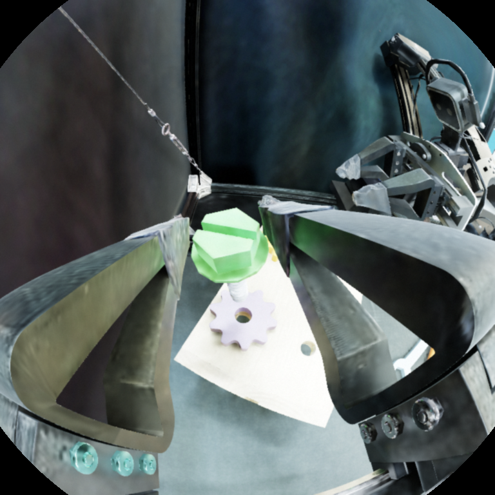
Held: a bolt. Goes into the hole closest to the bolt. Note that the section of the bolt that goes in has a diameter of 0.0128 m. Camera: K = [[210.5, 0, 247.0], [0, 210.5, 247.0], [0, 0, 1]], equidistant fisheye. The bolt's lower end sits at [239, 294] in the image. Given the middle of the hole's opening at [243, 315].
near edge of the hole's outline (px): [242, 323]
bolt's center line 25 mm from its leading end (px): [235, 275]
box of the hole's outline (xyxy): [234, 307, 251, 323]
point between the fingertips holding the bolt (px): [224, 214]
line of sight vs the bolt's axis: 25°
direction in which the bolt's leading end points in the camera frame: [0.06, 0.60, 0.80]
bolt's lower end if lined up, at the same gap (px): [246, 294]
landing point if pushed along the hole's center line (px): [238, 315]
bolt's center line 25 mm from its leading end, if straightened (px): [241, 273]
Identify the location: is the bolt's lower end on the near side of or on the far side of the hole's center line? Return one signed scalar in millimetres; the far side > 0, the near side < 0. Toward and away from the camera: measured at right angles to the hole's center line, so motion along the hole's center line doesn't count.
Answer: -0.6
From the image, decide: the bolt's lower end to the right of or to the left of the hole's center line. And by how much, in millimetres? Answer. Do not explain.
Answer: 4.0 mm left
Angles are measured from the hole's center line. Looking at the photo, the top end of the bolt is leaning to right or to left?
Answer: left
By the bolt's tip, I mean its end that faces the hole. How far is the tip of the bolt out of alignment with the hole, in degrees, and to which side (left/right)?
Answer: 7 degrees, right
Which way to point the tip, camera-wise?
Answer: Toward the camera.
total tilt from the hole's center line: 8°
